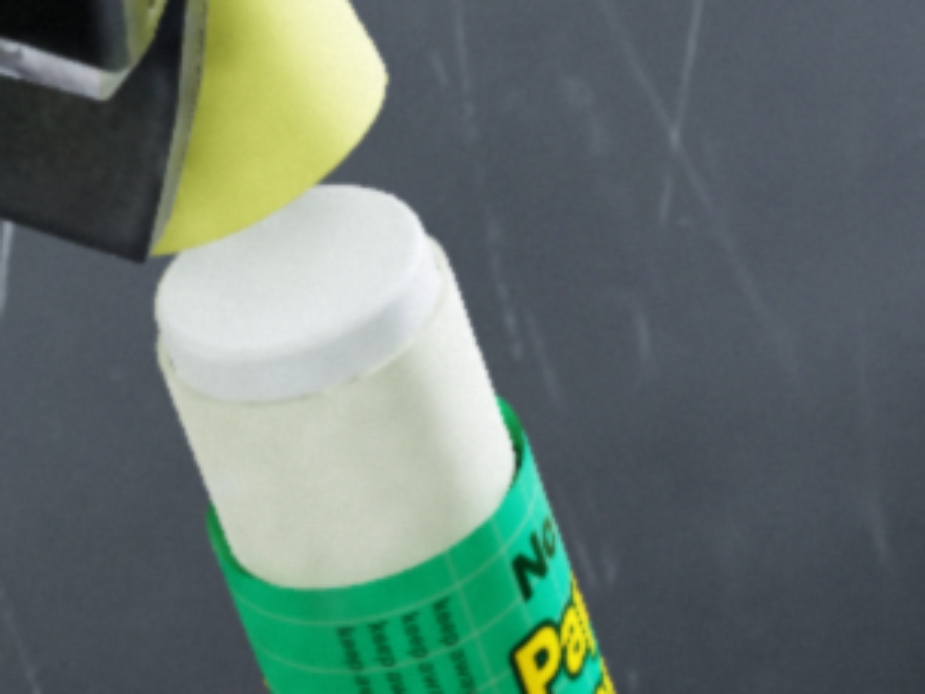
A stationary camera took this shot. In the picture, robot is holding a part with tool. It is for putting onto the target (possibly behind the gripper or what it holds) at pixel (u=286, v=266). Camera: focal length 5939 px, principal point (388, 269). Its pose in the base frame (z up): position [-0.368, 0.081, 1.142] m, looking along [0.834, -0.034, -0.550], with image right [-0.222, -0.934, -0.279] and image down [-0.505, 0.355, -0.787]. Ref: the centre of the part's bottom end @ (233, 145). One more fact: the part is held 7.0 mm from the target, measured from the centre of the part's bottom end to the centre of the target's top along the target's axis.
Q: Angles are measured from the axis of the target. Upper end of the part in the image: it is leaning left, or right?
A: left
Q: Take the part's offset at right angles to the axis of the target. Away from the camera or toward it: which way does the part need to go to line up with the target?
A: toward
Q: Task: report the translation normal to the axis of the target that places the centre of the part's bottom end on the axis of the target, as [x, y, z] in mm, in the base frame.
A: [-10.6, -0.5, 0.0]
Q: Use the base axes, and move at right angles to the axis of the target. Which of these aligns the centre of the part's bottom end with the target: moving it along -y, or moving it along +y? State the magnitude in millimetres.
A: -y, 0.5 mm
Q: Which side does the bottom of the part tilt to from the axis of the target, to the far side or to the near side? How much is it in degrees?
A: Near side, 4°
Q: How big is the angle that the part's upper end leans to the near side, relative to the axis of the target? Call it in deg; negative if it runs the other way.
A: -4
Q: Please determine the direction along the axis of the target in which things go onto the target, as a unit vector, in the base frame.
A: [0.00, 0.00, -1.00]
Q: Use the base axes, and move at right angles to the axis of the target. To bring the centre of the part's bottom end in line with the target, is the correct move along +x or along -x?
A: -x
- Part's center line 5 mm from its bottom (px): (207, 102)
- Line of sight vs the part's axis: 63°
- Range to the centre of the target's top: 52.1 cm
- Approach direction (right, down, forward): [0.28, 0.79, 0.55]
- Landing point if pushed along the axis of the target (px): (256, 208)
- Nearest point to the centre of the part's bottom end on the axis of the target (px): (263, 203)
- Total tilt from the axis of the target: 10°
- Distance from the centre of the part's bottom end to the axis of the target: 10.6 mm
